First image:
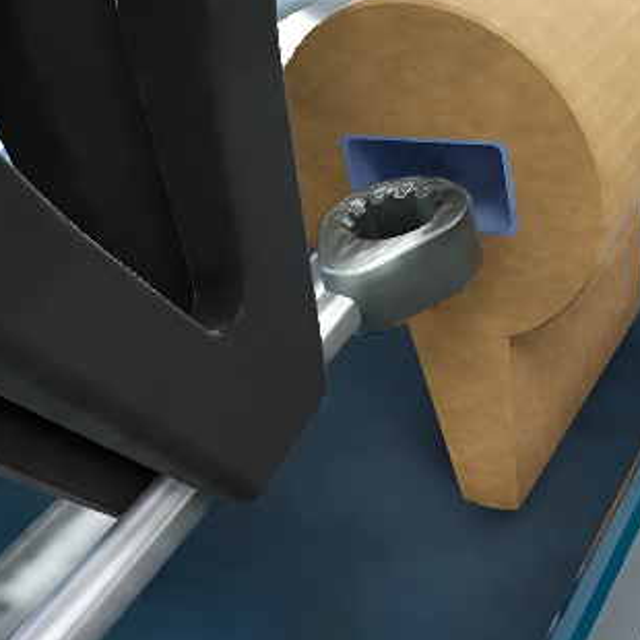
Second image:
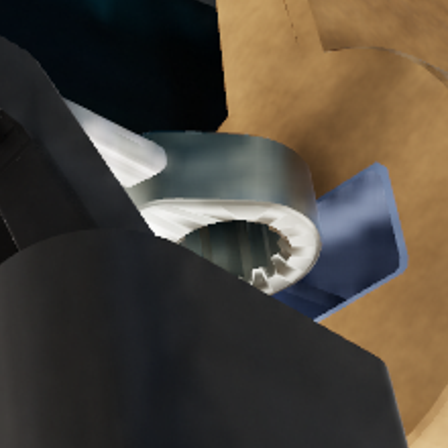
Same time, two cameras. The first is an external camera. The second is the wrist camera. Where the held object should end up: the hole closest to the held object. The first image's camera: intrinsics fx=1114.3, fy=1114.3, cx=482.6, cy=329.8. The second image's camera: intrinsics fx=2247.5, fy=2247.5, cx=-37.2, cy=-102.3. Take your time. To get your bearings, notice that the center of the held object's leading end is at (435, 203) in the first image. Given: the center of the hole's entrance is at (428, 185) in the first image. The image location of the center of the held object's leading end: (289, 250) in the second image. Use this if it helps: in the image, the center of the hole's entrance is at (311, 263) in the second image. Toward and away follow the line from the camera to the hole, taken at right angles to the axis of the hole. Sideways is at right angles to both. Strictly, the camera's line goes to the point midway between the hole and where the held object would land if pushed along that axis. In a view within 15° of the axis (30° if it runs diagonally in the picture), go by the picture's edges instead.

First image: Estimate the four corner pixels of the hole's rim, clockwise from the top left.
(345, 138), (500, 145), (513, 233), (364, 220)

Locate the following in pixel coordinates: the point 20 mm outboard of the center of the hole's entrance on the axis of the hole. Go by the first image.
(338, 271)

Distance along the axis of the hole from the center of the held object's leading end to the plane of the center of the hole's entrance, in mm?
1 mm

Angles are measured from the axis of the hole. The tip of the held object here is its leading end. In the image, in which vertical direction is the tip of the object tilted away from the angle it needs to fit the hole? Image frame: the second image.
Down

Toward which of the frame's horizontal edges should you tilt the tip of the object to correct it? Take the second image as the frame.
Toward the top edge

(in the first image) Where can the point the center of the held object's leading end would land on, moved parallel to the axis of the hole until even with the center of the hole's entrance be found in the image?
(439, 199)

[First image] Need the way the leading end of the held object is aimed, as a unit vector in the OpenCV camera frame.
[0.40, -0.59, 0.70]

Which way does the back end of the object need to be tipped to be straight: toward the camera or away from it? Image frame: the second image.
The back end needs to be tipped toward the camera.

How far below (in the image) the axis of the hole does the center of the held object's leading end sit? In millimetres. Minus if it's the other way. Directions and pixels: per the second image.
0

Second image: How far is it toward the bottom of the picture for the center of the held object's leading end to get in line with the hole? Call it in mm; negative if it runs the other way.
0

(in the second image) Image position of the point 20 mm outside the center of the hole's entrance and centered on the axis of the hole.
(154, 203)

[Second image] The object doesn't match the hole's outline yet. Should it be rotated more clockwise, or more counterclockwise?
It should be rotated more clockwise.

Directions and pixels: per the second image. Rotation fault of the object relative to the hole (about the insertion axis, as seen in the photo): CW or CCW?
CCW

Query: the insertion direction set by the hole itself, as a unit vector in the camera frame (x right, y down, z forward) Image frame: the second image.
[0.77, 0.35, 0.53]

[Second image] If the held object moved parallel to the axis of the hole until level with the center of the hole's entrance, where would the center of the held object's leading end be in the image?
(298, 253)

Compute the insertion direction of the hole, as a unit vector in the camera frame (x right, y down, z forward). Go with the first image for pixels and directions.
[0.42, -0.53, 0.74]

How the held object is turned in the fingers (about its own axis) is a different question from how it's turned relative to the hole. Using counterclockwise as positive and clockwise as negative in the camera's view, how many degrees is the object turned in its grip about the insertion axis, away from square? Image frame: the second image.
-8°

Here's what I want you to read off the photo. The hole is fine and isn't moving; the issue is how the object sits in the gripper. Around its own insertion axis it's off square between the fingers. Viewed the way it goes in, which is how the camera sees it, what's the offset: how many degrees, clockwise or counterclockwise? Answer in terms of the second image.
8 degrees clockwise

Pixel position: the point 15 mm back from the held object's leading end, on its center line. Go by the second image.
(171, 195)

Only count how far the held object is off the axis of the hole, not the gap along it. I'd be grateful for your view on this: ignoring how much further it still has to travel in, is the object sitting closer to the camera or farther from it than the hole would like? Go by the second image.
farther

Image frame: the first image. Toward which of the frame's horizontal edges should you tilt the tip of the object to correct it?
Toward the bottom edge

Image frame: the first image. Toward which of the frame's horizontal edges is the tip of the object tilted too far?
Toward the top edge
